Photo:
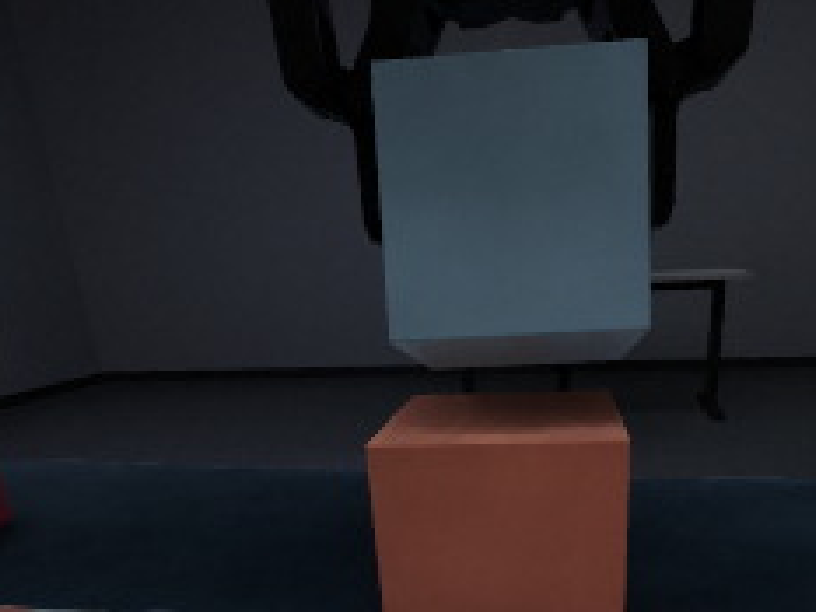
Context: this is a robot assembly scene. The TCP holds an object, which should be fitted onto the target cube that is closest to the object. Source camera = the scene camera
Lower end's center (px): [522, 353]
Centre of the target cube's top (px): [503, 413]
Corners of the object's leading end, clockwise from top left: [388, 343], [651, 329], [620, 360], [431, 369]
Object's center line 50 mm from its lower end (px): [516, 185]
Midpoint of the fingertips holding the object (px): [518, 255]
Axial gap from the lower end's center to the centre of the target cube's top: 16.2 mm
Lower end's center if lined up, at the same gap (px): [501, 359]
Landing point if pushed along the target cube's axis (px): [523, 404]

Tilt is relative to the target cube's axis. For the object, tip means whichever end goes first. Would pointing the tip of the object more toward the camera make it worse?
Yes

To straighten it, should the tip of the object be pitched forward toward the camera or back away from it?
The tip should be pitched back away from the camera.

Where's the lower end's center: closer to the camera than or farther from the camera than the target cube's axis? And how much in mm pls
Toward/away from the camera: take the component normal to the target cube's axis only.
Hard to tell from this view: somewhere between 4.0 mm farther and 25.0 mm farther. A closer look or another angle would help.

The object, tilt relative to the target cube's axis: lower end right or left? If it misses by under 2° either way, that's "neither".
neither

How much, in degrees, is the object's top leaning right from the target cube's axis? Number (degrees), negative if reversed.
0
